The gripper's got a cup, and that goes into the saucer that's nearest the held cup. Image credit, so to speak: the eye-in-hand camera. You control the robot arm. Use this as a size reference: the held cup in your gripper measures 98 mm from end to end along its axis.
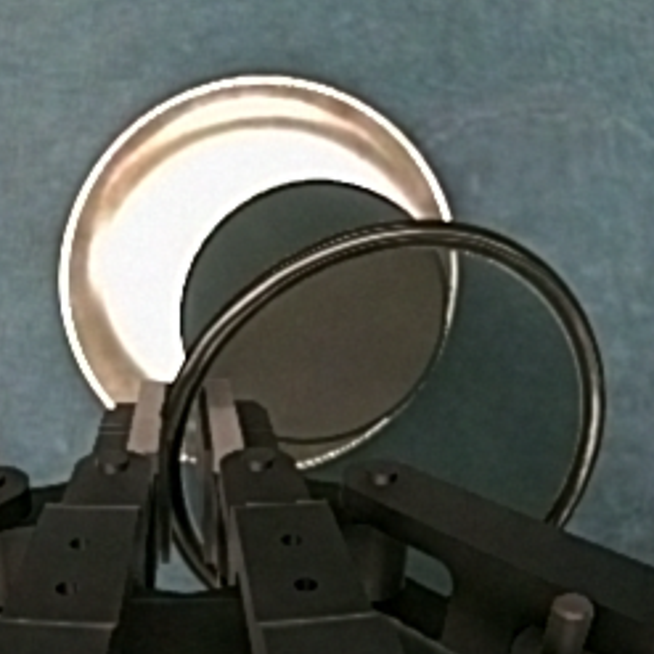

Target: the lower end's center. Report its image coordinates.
(315, 314)
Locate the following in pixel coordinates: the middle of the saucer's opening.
(252, 266)
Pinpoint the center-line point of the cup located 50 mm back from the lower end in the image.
(352, 374)
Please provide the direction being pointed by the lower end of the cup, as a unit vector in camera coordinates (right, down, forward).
[0.00, -0.25, 0.97]
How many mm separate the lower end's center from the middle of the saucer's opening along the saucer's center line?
Hard to tell from nearly end-on: roughly 4 to 31 mm. A side view would settle it.
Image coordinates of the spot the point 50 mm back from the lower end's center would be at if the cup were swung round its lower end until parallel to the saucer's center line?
(300, 293)
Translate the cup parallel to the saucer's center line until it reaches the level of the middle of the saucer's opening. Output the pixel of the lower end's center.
(320, 321)
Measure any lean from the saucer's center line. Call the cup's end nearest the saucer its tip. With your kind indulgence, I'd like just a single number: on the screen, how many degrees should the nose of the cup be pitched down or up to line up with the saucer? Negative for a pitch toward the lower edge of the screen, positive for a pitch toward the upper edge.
-23°
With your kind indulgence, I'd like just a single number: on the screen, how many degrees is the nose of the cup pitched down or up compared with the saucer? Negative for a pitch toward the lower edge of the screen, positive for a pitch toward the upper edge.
+23°
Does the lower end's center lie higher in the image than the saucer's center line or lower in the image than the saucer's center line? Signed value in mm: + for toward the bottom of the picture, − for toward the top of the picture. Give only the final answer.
19.6
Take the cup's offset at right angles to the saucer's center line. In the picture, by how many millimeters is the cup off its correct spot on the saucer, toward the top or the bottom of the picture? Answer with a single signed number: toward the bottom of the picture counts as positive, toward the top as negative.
+19.6 mm
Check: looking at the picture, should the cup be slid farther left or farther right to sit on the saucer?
Farther left
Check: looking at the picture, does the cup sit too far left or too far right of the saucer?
Too far right
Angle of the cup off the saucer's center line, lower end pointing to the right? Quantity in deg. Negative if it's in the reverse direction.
-14
